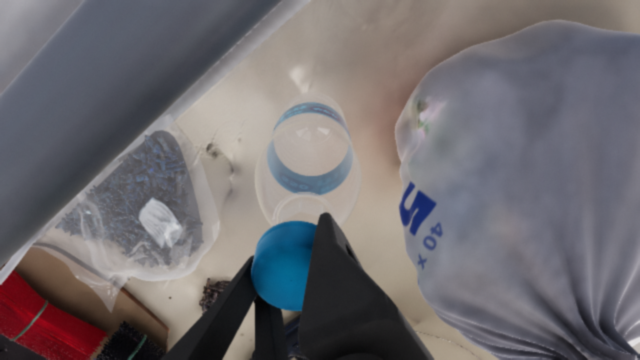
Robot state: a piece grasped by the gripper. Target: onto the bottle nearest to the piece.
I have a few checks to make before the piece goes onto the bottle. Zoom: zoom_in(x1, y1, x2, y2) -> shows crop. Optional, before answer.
zoom_in(220, 170, 360, 310)
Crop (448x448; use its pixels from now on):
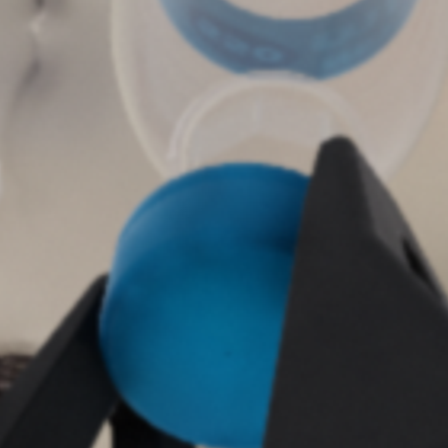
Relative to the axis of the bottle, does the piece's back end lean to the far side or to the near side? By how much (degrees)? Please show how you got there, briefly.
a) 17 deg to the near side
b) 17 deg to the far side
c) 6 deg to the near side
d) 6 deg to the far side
Leading end at (248, 272)
10 mm back along its center line: (242, 327)
If it were straight, that would be at (243, 319)
The difference has a component of 8.0 px to the far side
At about 7.39 px/mm, that's 8.0 / 7.39 = 1.1 mm
Its back end leans asin(1.1 / 10) = 6° that way, so its leading end points to the near side
Answer: d
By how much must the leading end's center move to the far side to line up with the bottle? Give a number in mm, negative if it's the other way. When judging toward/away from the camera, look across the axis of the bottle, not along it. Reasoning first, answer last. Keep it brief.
Leading end at (248, 272), bottle at (269, 213)
Gap along the axis ≈ 19.2 mm
Pushed straight on, it lands at (255, 197)
Its miss has a component of 14.9 px to the near side
Scale that way ≈ 6.45 px/mm
Offset = 14.9 / 6.45 = 2.3 mm
Answer: 2.3
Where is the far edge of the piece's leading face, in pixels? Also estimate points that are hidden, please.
(240, 374)
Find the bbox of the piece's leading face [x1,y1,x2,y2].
[115, 160, 382, 374]
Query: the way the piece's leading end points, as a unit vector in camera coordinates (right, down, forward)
[0.01, -0.46, 0.89]
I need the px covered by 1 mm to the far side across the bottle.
6.4
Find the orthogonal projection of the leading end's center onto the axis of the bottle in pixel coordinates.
(263, 290)
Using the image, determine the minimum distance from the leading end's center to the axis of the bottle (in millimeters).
3.1
